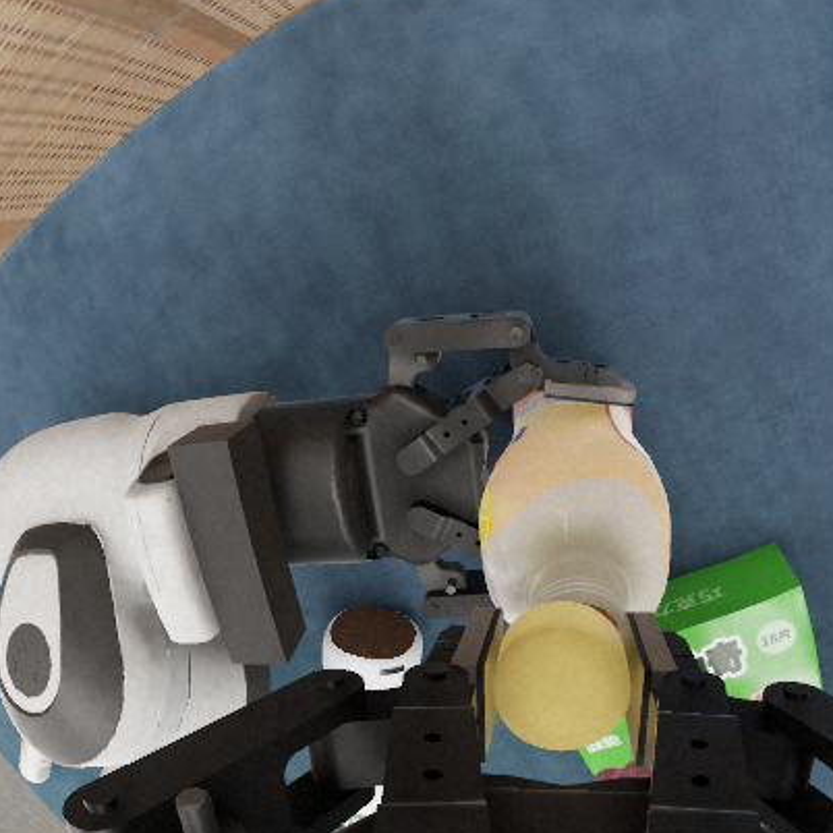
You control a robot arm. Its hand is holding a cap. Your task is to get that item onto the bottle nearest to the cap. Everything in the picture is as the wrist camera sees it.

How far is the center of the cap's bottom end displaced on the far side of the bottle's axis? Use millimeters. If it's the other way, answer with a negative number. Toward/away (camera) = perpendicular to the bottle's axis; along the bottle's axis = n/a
0
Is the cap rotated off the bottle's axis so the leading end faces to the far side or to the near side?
Far side
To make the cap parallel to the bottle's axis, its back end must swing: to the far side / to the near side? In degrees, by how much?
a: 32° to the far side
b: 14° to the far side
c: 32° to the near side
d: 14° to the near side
b
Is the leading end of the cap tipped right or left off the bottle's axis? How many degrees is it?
Left, 1°
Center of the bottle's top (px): (577, 641)
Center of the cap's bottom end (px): (561, 660)
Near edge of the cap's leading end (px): (561, 600)
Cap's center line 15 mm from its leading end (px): (561, 686)
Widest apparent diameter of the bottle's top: 102 px
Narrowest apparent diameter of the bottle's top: 82 px
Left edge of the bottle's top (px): (526, 641)
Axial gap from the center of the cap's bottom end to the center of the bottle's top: 7 mm
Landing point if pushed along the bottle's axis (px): (562, 642)
